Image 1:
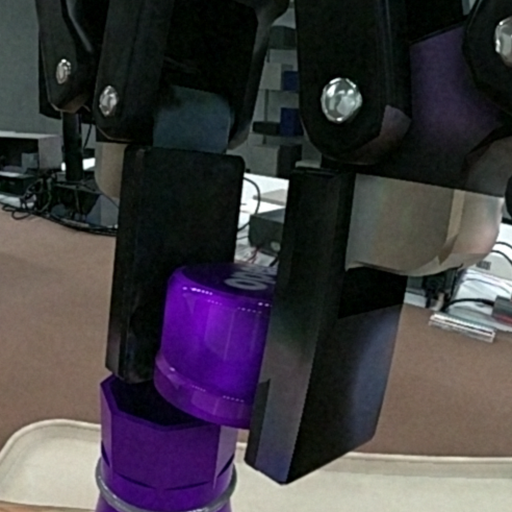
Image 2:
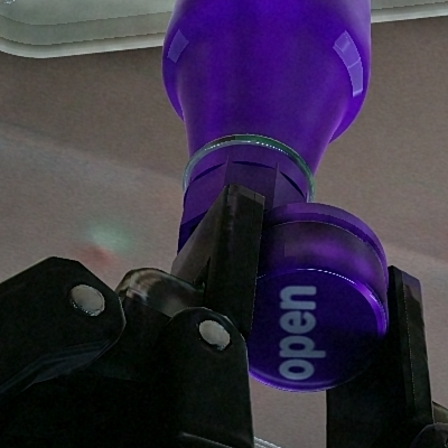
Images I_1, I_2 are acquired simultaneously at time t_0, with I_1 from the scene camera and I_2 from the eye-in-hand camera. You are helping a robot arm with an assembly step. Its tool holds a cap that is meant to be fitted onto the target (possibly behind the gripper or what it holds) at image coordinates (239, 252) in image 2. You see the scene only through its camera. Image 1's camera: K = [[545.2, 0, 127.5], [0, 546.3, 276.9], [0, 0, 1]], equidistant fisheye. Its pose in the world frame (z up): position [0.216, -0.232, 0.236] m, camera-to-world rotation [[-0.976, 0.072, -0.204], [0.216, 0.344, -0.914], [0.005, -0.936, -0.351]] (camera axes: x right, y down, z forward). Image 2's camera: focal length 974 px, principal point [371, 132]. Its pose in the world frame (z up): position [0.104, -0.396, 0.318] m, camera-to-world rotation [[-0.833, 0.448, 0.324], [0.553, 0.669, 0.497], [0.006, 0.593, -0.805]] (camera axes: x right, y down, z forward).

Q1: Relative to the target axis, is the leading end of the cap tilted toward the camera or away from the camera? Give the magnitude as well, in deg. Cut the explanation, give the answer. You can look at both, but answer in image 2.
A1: away, 9 degrees
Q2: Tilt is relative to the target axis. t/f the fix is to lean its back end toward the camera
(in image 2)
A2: false
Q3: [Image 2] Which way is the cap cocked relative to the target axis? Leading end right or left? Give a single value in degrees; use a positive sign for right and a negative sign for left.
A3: -1
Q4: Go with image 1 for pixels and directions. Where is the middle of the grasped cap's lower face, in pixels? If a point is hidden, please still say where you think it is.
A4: [245, 387]
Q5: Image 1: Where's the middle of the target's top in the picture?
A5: [171, 389]
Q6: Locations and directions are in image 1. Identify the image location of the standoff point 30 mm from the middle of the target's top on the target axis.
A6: [178, 213]
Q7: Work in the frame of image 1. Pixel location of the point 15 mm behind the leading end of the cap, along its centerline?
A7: [260, 295]
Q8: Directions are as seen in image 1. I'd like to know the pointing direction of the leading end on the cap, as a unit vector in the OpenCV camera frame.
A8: [-0.09, 0.97, 0.22]
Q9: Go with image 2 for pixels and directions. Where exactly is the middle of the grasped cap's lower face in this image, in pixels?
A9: [306, 271]
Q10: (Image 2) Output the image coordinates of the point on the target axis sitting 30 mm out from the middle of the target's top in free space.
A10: [220, 383]
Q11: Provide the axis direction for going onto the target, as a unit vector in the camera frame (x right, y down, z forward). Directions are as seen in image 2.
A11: [-0.01, -0.59, 0.81]
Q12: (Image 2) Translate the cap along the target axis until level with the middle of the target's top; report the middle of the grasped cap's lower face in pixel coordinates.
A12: [307, 256]
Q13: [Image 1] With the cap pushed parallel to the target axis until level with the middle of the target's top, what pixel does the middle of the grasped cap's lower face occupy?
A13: [243, 406]
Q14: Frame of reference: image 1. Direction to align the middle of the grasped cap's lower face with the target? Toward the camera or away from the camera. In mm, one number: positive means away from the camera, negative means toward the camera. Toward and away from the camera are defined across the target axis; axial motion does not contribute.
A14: 3.5
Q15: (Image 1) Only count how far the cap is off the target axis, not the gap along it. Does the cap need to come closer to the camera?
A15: No.
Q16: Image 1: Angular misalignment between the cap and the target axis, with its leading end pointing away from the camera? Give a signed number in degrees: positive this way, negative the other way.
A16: -8
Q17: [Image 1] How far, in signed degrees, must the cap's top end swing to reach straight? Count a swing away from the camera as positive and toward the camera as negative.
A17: -8°
